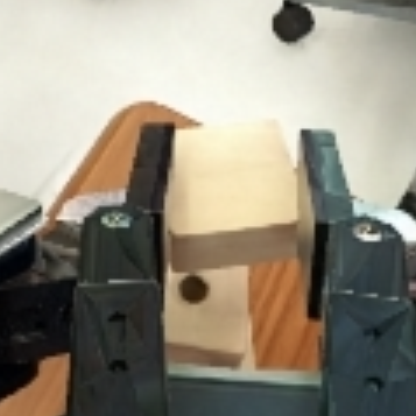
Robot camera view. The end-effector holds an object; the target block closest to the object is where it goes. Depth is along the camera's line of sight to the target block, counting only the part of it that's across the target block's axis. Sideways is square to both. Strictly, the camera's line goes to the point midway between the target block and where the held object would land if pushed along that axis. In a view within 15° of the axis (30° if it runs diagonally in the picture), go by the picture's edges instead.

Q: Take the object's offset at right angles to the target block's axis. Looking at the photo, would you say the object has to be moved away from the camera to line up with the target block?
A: No
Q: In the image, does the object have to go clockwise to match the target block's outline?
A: Yes.
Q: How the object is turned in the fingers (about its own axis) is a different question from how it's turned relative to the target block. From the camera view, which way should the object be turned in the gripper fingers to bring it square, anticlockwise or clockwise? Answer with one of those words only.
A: clockwise
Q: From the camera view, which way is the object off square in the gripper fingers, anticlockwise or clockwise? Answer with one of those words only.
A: anticlockwise
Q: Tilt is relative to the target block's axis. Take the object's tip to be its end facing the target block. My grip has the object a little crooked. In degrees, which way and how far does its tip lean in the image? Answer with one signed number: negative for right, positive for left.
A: -11.5°
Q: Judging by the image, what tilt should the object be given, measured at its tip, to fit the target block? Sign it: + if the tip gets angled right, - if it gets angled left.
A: -11.5°
